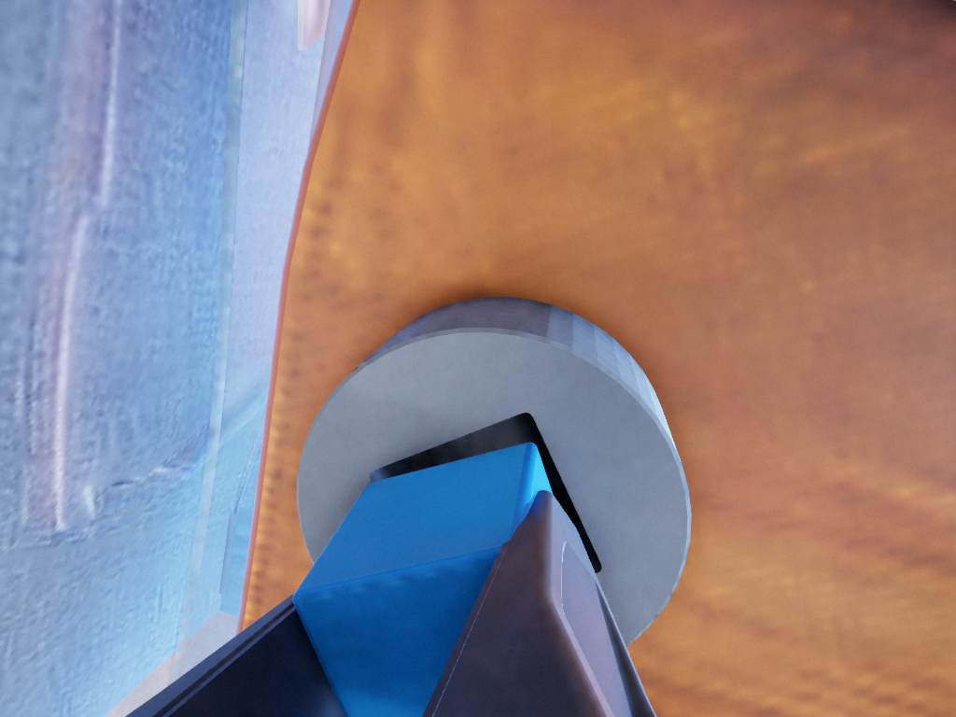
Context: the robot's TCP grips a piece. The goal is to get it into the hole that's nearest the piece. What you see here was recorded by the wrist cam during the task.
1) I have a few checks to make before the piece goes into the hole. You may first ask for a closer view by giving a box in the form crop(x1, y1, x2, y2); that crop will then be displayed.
crop(320, 237, 800, 717)
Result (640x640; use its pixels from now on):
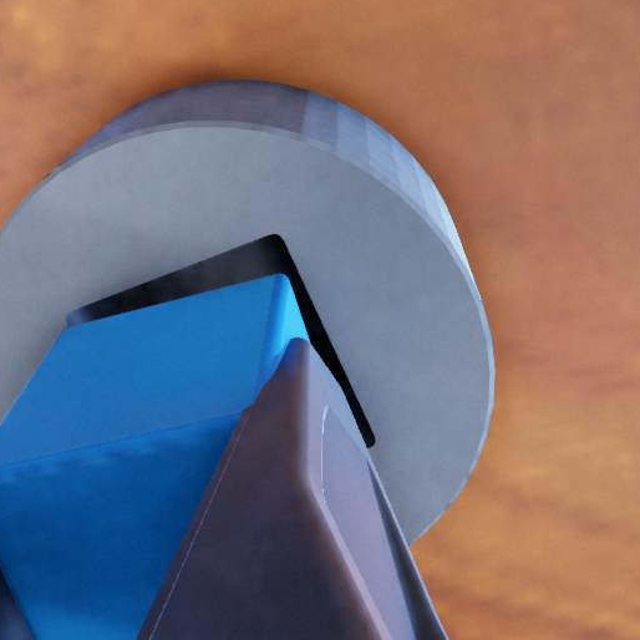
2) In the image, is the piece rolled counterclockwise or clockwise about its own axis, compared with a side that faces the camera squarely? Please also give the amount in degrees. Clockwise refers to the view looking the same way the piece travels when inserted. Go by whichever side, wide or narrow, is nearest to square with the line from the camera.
Counterclockwise, 32°
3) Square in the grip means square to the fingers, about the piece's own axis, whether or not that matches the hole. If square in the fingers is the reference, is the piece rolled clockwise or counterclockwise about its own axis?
Clockwise
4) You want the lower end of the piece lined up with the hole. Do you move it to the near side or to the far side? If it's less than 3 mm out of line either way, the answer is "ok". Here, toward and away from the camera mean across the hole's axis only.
ok
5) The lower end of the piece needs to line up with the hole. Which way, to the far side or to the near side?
Near side
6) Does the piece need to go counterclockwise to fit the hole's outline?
Yes
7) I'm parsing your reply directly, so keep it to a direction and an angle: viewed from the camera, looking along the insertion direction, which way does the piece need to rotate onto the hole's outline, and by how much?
counterclockwise 6°
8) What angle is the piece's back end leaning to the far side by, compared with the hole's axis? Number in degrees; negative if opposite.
0
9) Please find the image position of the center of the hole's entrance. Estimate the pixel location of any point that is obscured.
(219, 380)
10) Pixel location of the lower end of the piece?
(210, 406)
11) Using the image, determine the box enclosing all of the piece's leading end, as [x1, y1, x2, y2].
[59, 268, 360, 528]
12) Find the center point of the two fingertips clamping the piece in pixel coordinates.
(175, 405)
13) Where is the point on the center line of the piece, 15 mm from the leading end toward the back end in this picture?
(189, 485)
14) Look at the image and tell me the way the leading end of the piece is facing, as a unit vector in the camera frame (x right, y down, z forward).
[0.15, -0.28, 0.95]
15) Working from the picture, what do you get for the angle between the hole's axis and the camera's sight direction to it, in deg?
31°
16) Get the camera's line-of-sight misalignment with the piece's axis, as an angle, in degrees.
33°
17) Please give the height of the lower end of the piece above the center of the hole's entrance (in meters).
0.003 m
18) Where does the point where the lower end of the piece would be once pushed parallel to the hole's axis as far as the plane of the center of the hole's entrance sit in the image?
(213, 395)
